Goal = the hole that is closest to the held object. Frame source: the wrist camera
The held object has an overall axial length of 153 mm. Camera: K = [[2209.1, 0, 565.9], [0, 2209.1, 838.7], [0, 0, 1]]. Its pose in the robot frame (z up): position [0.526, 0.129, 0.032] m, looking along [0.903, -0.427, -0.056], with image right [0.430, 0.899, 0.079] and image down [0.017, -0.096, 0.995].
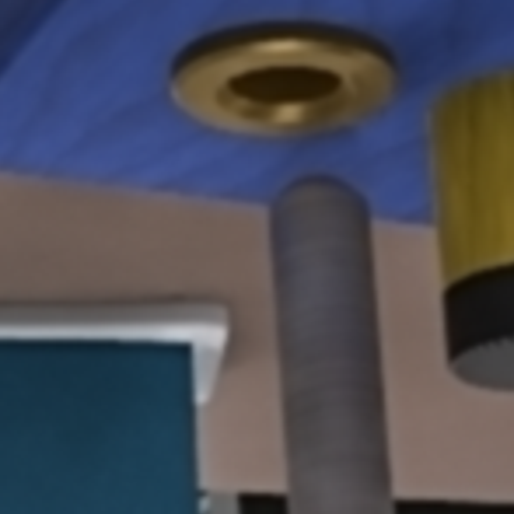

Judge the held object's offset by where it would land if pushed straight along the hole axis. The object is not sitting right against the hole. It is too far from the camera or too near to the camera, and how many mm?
Too far from the camera, by 8 mm.
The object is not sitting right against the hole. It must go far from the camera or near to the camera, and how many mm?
Near to the camera, by 8 mm.
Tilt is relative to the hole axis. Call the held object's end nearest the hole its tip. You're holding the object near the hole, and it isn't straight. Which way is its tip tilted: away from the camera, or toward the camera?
away
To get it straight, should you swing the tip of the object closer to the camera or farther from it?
closer
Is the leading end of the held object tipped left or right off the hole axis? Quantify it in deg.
0 degrees
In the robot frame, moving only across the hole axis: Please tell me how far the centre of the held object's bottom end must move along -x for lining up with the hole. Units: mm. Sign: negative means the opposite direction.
8
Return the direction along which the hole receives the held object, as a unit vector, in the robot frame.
[0.00, 0.00, -1.00]
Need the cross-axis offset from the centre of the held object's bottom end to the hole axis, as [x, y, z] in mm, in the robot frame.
[-7.5, 2.3, 0.0]
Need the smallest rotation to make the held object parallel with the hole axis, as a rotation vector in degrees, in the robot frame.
[4, 6, 0]
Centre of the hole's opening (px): (286, 94)
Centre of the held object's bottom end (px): (317, 187)
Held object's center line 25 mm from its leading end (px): (339, 489)
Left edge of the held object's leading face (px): (269, 189)
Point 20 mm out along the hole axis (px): (305, 355)
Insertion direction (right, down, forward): [-0.08, -1.00, 0.06]
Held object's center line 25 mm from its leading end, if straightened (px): (340, 500)
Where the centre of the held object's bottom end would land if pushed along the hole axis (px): (313, 132)
